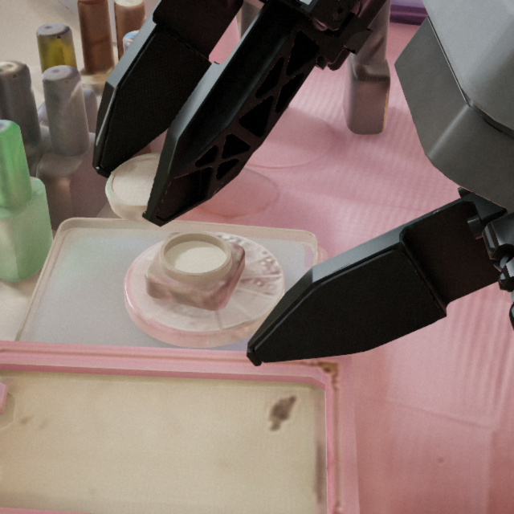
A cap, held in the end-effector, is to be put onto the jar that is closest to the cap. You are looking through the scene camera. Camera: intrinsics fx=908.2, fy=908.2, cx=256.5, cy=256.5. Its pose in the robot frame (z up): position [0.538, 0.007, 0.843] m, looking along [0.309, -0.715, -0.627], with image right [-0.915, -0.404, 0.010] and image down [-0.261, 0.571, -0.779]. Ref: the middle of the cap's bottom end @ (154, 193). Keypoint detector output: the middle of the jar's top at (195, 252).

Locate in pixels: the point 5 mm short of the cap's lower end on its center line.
(150, 181)

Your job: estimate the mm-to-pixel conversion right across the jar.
2.8

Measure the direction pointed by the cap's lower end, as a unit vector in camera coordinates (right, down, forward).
[0.17, 0.73, 0.66]

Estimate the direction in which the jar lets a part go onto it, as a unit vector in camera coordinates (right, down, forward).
[-0.01, 0.78, 0.63]

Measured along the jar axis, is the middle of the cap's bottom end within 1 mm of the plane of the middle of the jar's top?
no

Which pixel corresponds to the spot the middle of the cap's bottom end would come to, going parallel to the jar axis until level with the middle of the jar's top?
(158, 247)

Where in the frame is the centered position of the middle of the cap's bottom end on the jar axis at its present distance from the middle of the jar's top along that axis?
(192, 198)

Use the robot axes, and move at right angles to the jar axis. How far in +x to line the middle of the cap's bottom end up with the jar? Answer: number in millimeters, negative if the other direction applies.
-13.3

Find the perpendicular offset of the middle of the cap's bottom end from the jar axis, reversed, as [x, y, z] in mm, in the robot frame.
[-13.3, -2.9, 0.0]

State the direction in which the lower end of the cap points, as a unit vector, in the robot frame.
[-0.14, -0.13, -0.98]

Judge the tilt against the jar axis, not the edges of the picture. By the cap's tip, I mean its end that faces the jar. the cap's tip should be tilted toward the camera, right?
yes

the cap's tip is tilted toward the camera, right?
no

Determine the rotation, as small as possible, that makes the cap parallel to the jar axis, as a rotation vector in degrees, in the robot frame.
[7, -8, 0]

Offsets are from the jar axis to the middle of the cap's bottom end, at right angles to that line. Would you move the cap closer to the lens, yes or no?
Yes

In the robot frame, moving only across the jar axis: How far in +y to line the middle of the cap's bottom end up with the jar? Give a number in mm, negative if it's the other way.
-2.9

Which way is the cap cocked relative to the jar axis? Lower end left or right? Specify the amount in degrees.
right, 11°

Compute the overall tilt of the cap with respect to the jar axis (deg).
11°
